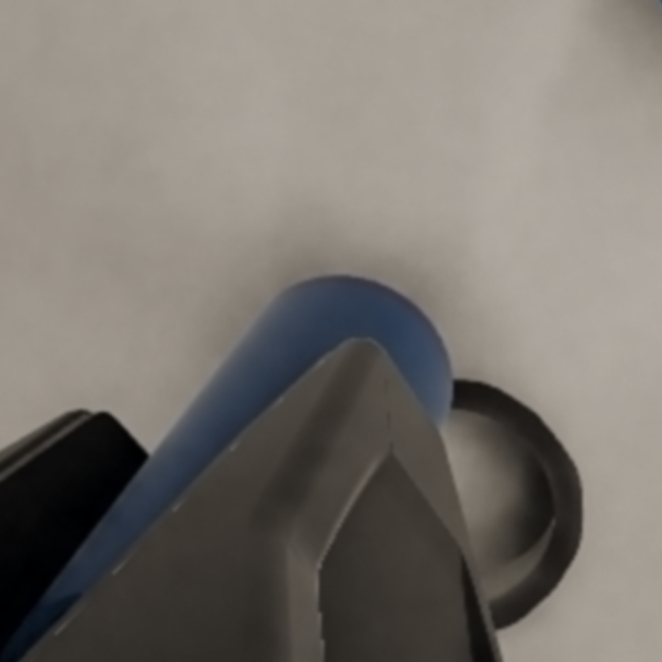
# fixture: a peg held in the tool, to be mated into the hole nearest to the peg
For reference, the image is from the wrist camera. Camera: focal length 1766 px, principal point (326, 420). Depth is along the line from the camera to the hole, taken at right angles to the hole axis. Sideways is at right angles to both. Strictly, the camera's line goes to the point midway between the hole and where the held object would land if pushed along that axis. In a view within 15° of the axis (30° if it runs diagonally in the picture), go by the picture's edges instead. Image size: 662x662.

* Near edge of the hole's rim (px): (496, 420)
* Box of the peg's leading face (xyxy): [242, 273, 454, 475]
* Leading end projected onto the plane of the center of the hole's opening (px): (370, 343)
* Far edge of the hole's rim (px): (400, 595)
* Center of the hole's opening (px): (447, 509)
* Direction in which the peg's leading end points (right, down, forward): [0.22, -0.37, 0.90]
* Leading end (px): (347, 376)
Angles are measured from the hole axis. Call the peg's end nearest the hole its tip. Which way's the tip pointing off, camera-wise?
Toward the camera.
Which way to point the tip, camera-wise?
Away from the camera.
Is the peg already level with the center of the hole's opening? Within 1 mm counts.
No
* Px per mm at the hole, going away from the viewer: 11.6
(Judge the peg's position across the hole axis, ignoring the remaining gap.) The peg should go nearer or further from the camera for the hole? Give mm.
Further, 9.5 mm.
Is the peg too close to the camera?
Yes.
